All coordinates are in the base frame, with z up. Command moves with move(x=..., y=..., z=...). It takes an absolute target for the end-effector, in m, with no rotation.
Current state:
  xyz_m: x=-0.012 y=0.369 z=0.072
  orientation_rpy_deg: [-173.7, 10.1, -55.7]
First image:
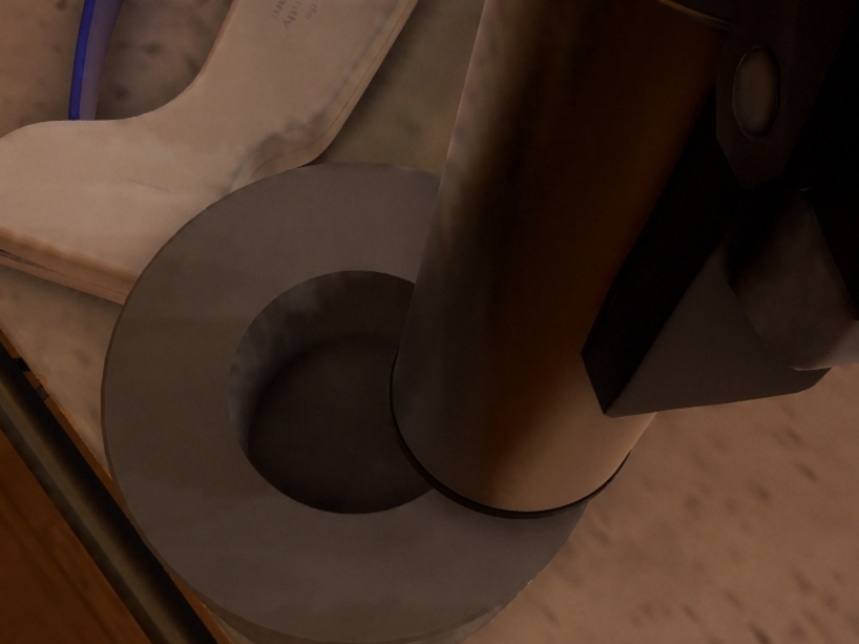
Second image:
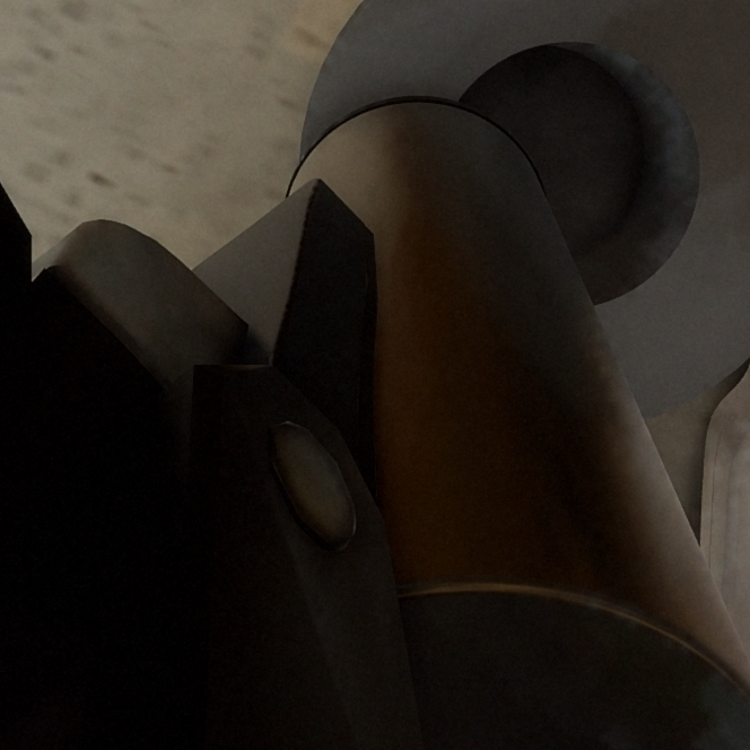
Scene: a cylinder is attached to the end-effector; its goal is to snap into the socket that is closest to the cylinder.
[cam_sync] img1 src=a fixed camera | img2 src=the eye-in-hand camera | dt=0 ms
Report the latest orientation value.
[-173.7, 10.1, -55.7]
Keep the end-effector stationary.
move(x=-0.012, y=0.369, z=0.072)
